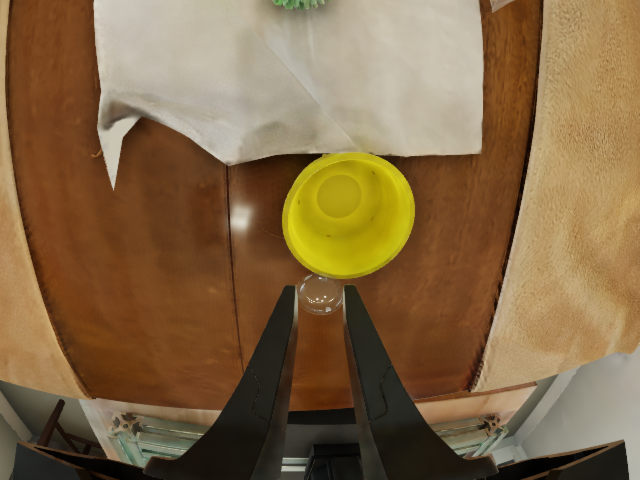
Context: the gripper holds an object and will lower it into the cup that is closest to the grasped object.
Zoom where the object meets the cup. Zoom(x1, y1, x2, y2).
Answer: zoom(180, 80, 520, 420)
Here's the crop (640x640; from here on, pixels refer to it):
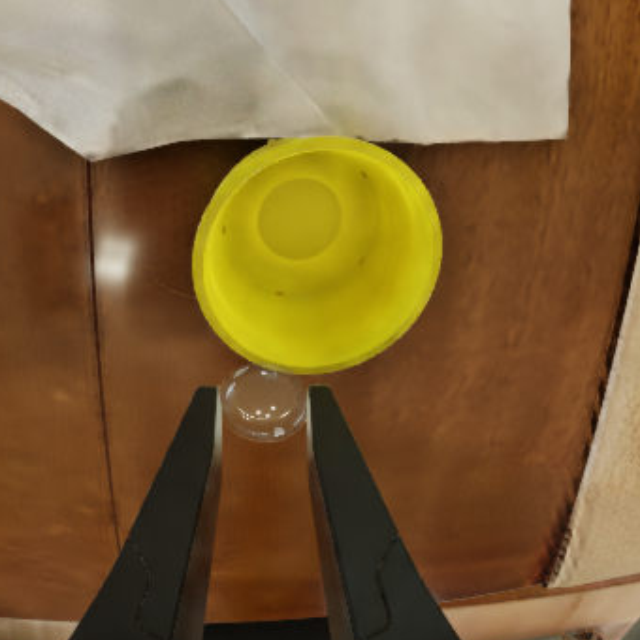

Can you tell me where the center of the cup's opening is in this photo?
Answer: (322, 265)

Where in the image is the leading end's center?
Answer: (263, 395)

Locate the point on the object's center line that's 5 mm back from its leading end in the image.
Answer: (264, 409)

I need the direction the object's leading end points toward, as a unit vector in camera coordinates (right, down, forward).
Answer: [-0.05, -0.43, 0.90]

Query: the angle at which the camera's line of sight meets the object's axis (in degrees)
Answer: 34 degrees

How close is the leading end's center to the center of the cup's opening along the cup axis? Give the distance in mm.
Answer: 23.9 mm

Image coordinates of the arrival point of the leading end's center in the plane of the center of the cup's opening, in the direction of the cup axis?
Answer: (252, 339)

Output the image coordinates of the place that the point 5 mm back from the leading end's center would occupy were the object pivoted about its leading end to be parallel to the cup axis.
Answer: (266, 409)

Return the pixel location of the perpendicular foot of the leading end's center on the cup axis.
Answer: (345, 311)

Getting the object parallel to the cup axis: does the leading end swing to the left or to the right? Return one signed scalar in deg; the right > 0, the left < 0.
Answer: -3

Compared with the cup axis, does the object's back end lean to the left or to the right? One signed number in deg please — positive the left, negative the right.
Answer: +3

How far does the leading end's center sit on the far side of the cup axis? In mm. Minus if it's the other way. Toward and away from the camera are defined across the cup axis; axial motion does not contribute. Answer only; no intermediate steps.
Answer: +12.8
